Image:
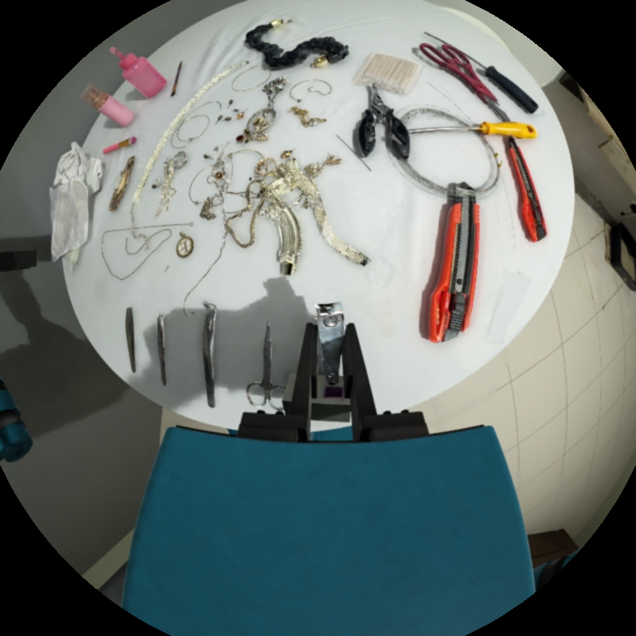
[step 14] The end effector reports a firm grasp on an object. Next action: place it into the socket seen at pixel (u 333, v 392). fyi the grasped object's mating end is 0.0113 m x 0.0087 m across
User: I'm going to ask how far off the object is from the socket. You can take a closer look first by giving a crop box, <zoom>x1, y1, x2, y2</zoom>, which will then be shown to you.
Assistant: <zoom>290, 330, 390, 430</zoom>
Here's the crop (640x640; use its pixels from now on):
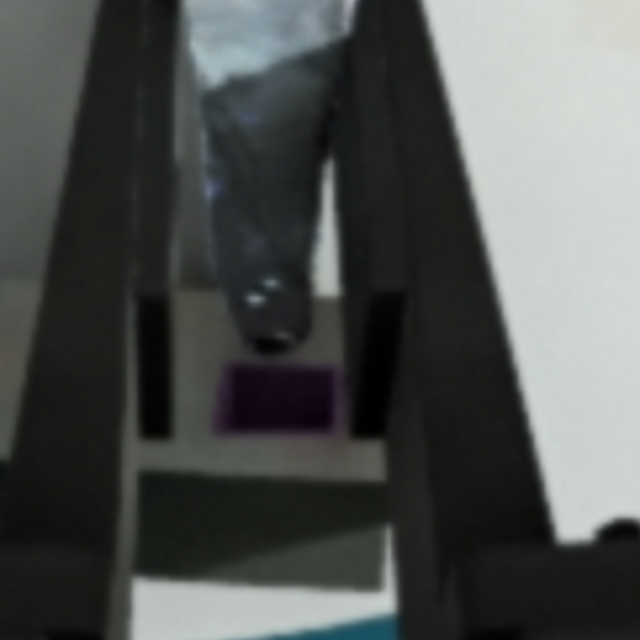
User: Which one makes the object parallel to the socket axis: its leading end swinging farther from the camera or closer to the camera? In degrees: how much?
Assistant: closer, 9°
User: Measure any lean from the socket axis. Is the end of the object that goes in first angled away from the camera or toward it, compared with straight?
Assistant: away
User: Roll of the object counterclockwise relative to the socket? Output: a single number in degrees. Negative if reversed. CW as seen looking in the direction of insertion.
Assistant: 5
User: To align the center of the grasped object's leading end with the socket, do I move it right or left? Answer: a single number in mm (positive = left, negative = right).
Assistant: -1.0
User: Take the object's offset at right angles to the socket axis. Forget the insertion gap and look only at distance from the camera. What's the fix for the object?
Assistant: Move it toward the camera.
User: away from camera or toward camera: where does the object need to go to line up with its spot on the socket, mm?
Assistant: toward camera, 9.6 mm
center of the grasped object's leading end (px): (270, 337)
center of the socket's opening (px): (279, 400)
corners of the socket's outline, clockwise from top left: (229, 365), (336, 370), (331, 435), (220, 430)
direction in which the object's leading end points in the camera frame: [0.05, 0.76, 0.65]
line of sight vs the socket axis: 41°
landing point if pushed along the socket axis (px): (270, 343)
